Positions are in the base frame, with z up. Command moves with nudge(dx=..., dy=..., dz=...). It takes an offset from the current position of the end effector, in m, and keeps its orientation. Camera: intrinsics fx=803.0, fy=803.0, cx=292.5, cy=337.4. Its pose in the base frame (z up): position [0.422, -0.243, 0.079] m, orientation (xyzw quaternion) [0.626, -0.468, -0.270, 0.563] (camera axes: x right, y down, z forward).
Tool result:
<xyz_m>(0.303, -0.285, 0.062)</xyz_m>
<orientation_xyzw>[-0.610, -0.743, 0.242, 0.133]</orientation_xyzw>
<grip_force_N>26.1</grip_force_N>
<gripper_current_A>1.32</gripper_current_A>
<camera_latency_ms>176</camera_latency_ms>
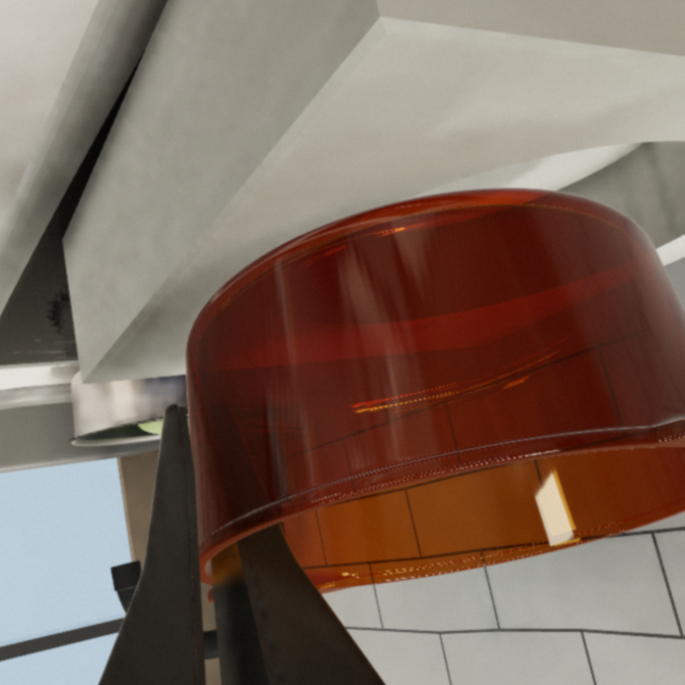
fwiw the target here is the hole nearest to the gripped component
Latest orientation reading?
[-0.610, -0.743, 0.242, 0.133]
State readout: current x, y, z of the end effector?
(0.303, -0.285, 0.062)
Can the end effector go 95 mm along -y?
nudge(dx=0.000, dy=-0.095, dz=0.000)
